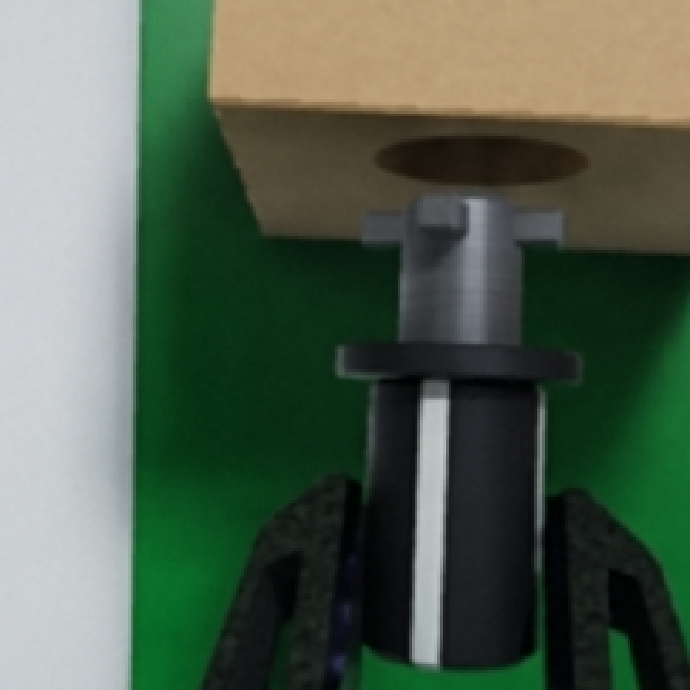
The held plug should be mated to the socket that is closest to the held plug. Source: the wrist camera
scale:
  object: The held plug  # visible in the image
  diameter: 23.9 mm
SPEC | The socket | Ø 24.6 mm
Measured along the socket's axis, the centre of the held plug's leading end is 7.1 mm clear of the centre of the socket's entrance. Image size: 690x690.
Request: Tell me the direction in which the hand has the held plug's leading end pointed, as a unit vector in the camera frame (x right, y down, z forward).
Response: [0.04, -0.99, 0.15]

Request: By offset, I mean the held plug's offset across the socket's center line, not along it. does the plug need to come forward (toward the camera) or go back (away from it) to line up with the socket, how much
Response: back, 13.3 mm

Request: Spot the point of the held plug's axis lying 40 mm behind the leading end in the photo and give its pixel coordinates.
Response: (450, 609)

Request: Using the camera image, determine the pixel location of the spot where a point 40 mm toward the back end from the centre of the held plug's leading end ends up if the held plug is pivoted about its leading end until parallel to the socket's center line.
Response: (453, 610)

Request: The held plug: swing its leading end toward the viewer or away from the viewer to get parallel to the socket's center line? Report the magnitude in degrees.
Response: 0 degrees

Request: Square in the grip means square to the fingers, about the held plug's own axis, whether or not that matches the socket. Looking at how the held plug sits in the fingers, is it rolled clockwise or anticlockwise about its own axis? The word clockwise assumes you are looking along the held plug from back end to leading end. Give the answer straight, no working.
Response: clockwise

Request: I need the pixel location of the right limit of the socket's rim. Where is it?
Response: (589, 165)

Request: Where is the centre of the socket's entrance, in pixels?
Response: (480, 163)

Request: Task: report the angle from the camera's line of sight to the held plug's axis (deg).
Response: 79 degrees

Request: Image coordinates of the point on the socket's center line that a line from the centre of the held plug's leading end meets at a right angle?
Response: (479, 224)

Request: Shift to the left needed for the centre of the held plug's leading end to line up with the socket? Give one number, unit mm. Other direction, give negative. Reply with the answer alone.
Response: -1.7

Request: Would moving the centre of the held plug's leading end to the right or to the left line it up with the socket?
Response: right

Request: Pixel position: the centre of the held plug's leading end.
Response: (464, 200)

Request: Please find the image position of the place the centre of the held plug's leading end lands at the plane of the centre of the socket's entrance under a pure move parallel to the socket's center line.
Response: (465, 132)

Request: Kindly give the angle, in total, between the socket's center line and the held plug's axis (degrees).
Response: 1 degree
